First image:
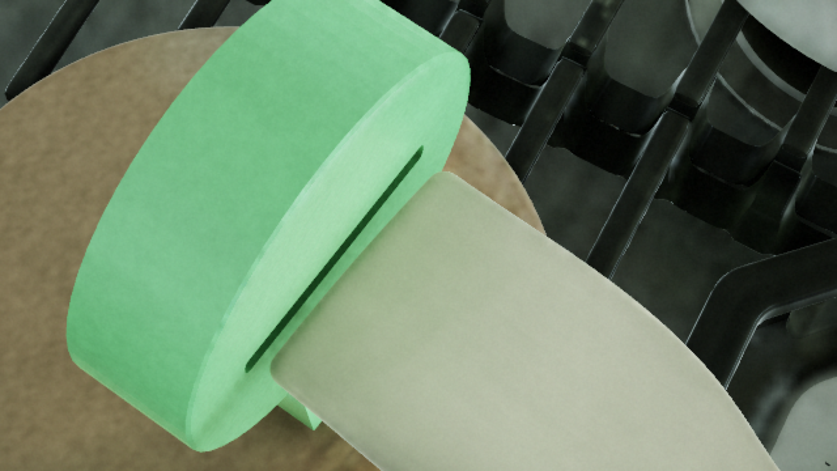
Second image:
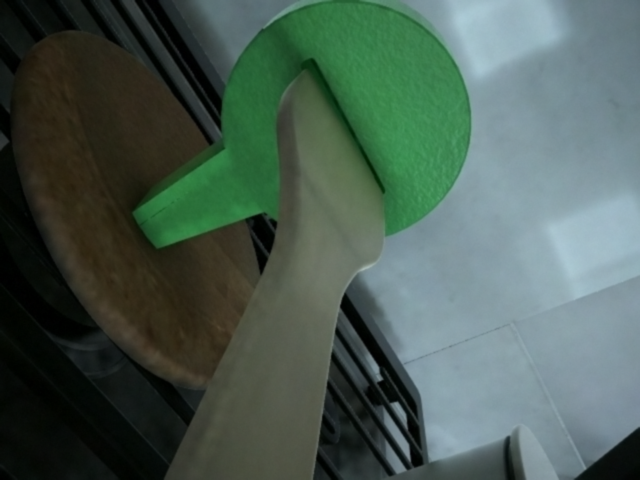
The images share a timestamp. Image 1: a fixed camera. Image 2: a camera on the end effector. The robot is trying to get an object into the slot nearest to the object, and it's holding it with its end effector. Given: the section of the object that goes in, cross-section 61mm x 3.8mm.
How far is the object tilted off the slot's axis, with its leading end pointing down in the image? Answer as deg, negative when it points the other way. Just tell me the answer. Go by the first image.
-3
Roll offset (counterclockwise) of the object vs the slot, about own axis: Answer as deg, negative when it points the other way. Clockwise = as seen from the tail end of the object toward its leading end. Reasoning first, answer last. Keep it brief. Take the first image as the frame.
Across its leading end, its midline runs from [267, 361] to [431, 172]
Matched to the slot, that would run from [267, 359] to [431, 174]
So it's rolled about 3° counterclockwise
Answer: +3
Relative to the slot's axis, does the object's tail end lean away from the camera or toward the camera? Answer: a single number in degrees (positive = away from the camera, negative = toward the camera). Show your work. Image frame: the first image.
If it were straight, the object would be seen about 77° from end-on
It's seen about 75° from end-on
Its tail end leans 77 - 75 = 2° toward the camera, so its leading end points away from the camera
Answer: -2
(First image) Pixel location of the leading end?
[351, 264]
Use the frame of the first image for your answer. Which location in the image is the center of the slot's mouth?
[336, 256]
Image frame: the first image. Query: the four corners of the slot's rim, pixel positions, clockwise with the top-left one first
[424, 142], [422, 154], [245, 376], [244, 365]
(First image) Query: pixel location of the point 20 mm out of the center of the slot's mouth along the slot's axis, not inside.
[413, 308]
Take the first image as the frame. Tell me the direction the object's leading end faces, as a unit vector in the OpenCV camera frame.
[-0.78, -0.58, 0.23]
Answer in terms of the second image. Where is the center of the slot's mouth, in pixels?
[344, 130]
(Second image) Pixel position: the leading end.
[344, 133]
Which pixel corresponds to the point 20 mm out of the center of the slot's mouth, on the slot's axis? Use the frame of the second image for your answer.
[341, 146]
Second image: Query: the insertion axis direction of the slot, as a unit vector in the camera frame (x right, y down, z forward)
[0.09, -0.43, 0.90]
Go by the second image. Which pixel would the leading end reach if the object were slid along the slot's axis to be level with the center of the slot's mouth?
[344, 131]
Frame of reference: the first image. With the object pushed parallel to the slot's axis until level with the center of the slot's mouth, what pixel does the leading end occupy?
[337, 255]
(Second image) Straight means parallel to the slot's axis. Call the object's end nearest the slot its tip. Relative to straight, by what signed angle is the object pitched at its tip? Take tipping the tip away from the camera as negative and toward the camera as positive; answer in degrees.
-3°
